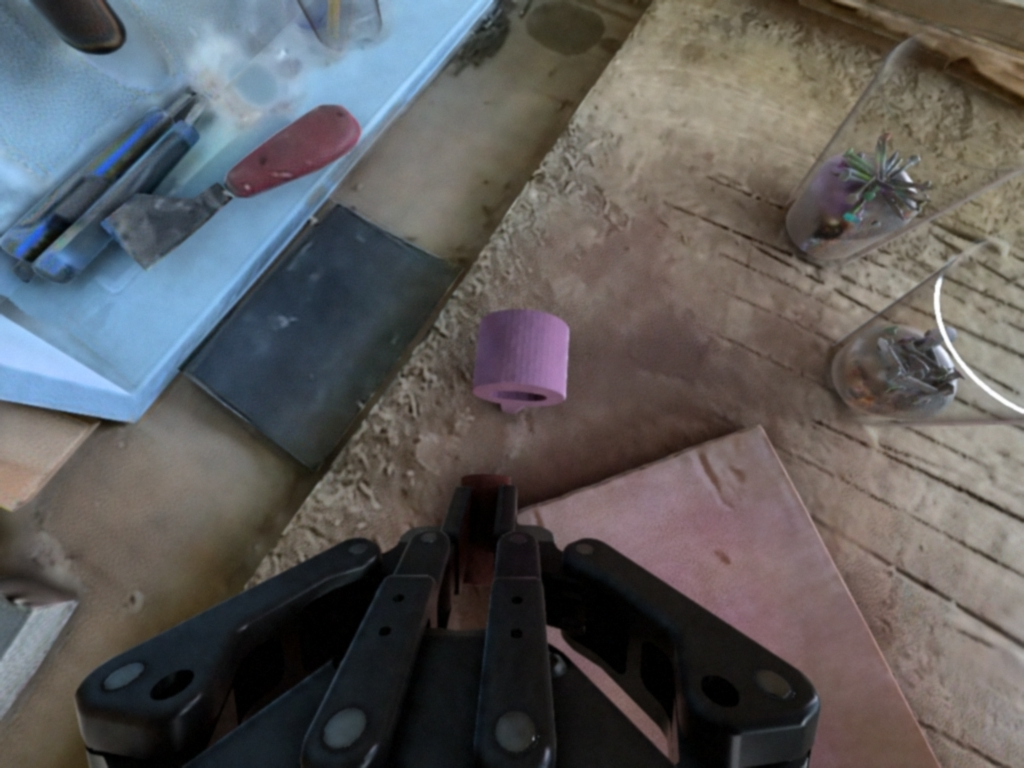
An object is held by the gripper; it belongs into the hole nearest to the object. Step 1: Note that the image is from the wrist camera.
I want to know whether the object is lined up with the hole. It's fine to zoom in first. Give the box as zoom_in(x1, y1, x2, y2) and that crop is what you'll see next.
zoom_in(310, 320, 600, 610)
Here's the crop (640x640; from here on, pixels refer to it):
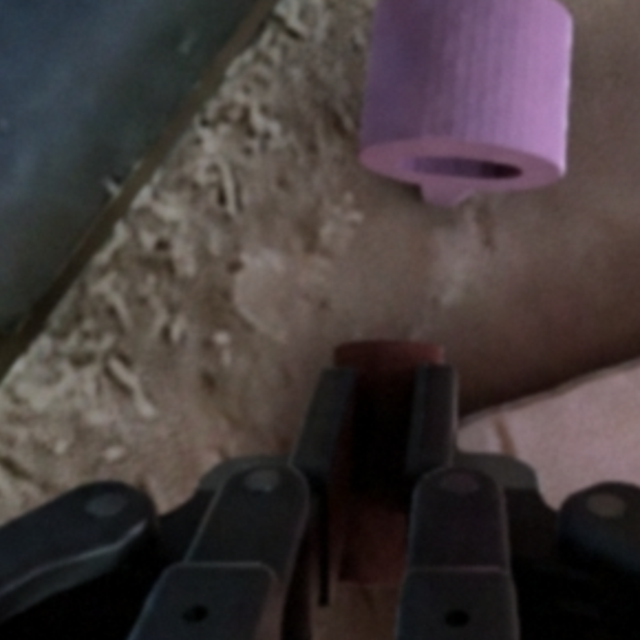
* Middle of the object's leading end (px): (388, 342)
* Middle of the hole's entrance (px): (460, 167)
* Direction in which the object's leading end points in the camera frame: [0.00, -0.95, 0.32]
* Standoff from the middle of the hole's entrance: 32.7 mm
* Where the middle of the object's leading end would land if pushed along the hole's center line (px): (405, 170)
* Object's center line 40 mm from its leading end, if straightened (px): (364, 579)
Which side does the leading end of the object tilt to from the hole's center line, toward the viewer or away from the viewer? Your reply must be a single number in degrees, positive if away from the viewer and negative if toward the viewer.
+3
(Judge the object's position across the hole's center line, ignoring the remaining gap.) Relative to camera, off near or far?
Far
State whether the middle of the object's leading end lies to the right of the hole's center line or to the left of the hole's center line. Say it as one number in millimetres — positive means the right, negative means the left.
-10.3
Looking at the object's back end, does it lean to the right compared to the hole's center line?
Yes
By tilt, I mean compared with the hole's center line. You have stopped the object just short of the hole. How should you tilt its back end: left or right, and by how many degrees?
Left, 5°
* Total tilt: 6°
